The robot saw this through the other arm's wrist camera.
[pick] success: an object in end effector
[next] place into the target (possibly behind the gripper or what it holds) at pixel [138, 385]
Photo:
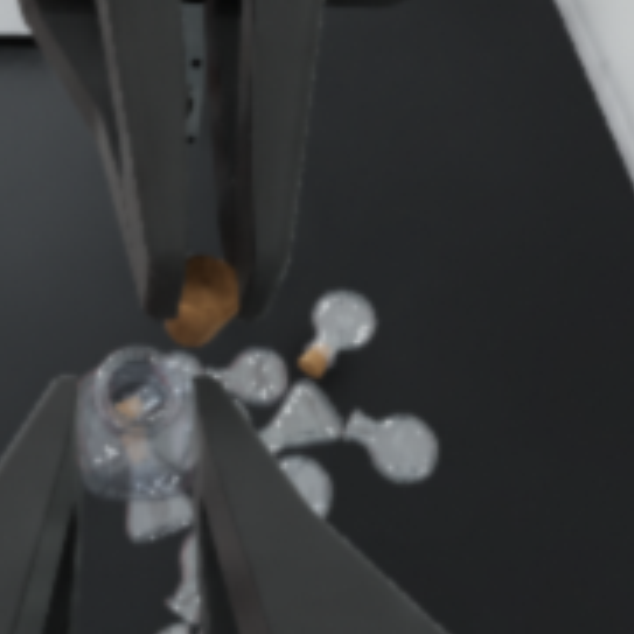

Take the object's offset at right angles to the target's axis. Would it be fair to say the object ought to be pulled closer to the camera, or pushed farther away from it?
pulled
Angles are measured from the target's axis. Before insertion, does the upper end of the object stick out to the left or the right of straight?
right
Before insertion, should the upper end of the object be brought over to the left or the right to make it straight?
left
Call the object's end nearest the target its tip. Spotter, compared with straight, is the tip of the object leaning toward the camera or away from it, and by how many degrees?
Toward the camera, 8°
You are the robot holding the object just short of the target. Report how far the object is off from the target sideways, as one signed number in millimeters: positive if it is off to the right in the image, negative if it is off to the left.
+5.0 mm
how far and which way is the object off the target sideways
5.0 mm right
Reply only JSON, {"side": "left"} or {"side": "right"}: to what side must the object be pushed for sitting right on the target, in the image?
{"side": "left"}
